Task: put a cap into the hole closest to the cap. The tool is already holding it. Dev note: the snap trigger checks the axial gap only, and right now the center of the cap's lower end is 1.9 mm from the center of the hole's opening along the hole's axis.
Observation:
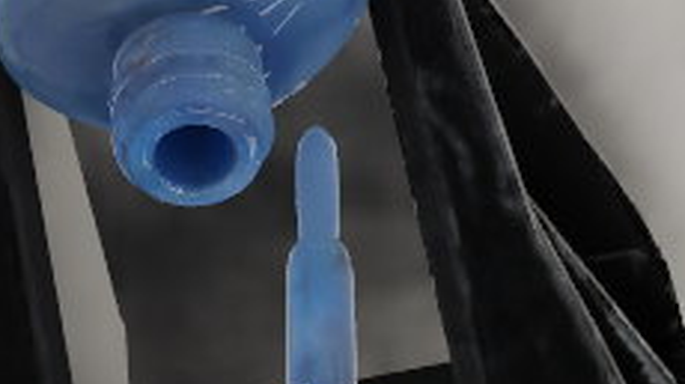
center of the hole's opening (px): x=194, y=156
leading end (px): x=316, y=133
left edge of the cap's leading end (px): x=298, y=134
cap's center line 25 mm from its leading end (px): x=321, y=373
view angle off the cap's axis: 41°
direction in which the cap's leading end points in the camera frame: [-0.06, -0.67, 0.74]
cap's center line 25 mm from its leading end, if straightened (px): x=354, y=370
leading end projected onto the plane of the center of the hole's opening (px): x=313, y=117
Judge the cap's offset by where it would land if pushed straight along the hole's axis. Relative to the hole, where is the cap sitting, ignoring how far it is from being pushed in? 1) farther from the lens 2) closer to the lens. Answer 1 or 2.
2
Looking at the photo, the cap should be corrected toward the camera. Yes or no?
No
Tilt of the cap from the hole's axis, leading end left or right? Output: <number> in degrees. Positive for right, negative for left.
5
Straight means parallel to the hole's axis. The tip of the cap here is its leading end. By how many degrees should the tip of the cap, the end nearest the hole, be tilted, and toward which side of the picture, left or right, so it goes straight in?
5° to the left
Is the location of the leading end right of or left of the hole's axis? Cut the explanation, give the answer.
right
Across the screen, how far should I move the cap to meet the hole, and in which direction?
9.5 mm to the left
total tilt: 5°
